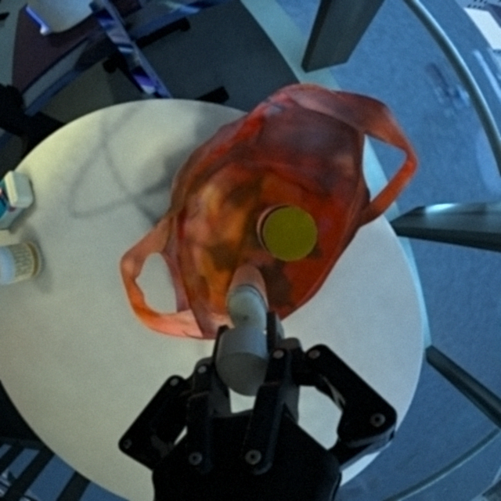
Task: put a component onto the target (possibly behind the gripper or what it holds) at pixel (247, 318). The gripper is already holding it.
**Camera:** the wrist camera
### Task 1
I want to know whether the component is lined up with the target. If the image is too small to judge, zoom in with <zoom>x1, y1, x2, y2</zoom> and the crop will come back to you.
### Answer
<zoom>170, 280, 300, 410</zoom>
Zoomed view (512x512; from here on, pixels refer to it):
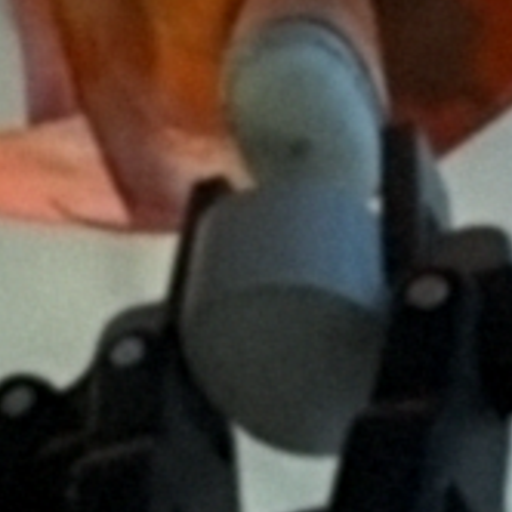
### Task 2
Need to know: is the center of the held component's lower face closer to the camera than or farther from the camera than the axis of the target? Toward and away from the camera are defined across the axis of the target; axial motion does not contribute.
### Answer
Farther
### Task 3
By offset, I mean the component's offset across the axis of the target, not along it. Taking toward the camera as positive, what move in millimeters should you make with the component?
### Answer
8 mm
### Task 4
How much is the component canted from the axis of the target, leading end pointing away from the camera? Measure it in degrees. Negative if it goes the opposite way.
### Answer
-16
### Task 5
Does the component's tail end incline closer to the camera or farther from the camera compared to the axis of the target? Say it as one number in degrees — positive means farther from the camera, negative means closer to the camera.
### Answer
16
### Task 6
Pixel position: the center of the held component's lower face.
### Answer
(310, 280)
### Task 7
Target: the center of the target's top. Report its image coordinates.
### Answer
(303, 150)
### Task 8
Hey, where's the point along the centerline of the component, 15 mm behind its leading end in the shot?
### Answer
(308, 351)
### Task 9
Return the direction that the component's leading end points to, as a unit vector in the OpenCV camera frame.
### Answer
[0.02, -0.40, 0.92]
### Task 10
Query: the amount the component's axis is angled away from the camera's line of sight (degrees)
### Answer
46
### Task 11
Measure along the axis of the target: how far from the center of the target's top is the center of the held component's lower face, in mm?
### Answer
35 mm
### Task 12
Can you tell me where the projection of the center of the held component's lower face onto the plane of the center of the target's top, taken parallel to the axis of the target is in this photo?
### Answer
(314, 190)
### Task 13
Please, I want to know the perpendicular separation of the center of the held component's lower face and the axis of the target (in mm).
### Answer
9
